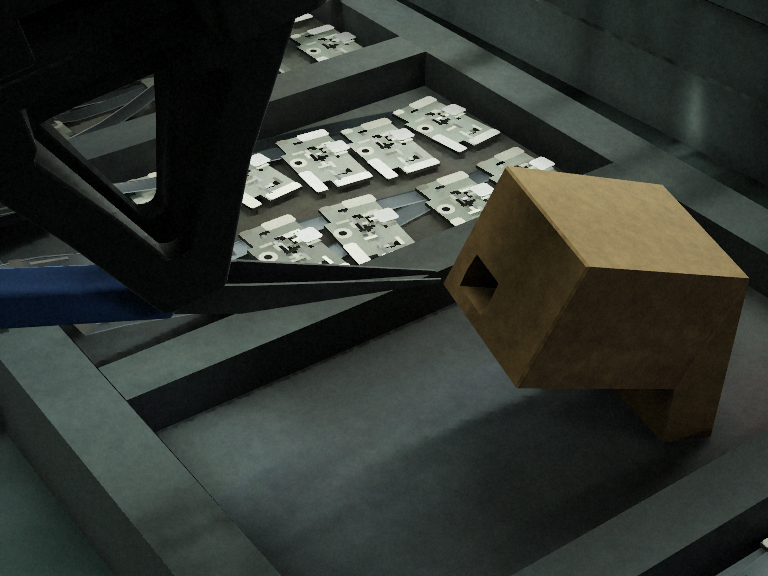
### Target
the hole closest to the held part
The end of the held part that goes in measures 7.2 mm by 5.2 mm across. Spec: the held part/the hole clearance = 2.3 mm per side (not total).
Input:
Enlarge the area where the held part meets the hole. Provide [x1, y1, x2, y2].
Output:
[280, 140, 550, 410]
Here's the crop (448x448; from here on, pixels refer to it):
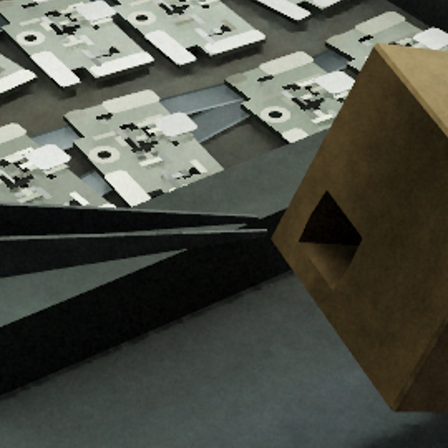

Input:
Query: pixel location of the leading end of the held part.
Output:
(262, 225)

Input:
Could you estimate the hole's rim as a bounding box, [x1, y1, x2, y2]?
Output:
[297, 187, 363, 292]

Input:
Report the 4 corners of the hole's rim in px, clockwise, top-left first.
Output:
(325, 187), (363, 239), (334, 292), (297, 240)

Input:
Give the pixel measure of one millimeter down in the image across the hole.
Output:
7.0

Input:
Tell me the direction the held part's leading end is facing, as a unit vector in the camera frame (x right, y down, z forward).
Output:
[0.86, -0.05, 0.51]

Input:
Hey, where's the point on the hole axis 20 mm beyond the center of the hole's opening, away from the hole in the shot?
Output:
(215, 233)

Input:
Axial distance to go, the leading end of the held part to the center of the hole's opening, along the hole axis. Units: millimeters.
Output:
12.6 mm

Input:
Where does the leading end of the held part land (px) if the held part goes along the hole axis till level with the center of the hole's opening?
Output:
(333, 230)

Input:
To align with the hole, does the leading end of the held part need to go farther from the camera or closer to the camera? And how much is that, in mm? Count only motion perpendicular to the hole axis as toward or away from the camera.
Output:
farther, 0.6 mm

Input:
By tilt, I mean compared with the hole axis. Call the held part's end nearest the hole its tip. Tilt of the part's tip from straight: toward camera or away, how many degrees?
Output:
Toward, 4.0°

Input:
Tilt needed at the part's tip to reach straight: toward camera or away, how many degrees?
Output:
Away, 4.0°

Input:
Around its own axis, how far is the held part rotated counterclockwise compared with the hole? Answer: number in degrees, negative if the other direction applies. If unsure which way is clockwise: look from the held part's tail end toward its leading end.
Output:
-1.1

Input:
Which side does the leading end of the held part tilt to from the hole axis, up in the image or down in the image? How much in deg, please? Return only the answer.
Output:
up, 5.4°

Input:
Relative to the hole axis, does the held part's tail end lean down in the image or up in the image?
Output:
down
